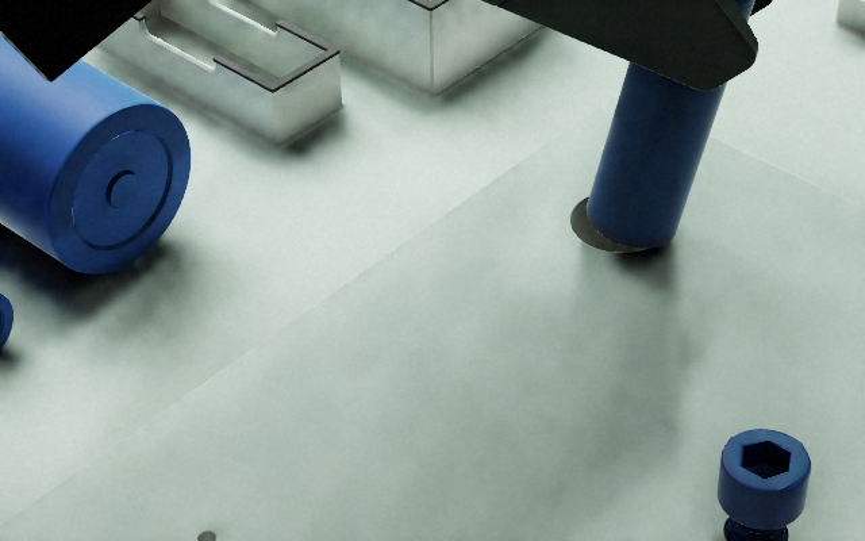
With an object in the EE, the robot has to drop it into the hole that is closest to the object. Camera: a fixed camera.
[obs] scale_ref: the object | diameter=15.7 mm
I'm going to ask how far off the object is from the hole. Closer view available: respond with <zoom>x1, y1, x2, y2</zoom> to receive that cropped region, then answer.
<zoom>420, 10, 770, 360</zoom>
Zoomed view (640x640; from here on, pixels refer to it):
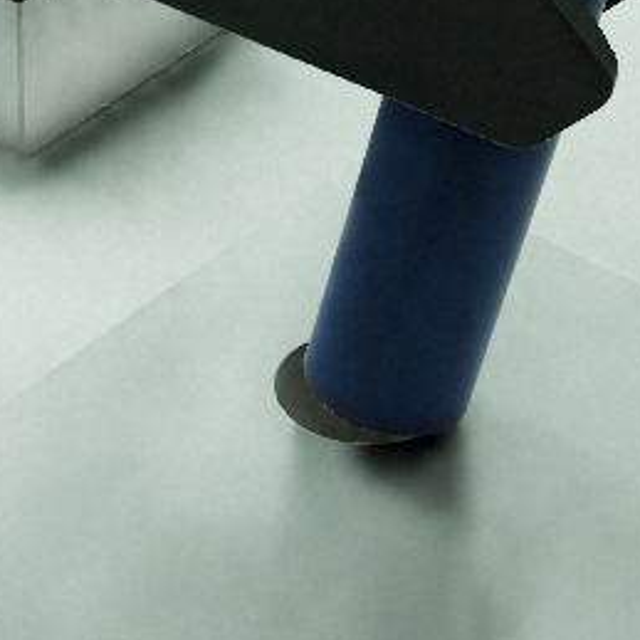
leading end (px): (384, 385)
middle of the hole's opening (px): (364, 386)
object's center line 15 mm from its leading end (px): (425, 256)
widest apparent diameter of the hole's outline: 181 px
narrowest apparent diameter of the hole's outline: 111 px
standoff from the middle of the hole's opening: 3.3 mm
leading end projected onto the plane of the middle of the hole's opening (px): (382, 413)
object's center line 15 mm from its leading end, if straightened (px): (393, 253)
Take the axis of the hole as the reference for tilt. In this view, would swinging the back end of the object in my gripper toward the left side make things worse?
No
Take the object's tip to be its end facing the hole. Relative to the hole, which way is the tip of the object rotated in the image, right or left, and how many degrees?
Left, 11.1 degrees
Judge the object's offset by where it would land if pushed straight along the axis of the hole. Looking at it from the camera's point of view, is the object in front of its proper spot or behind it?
front
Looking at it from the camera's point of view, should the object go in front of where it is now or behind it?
behind
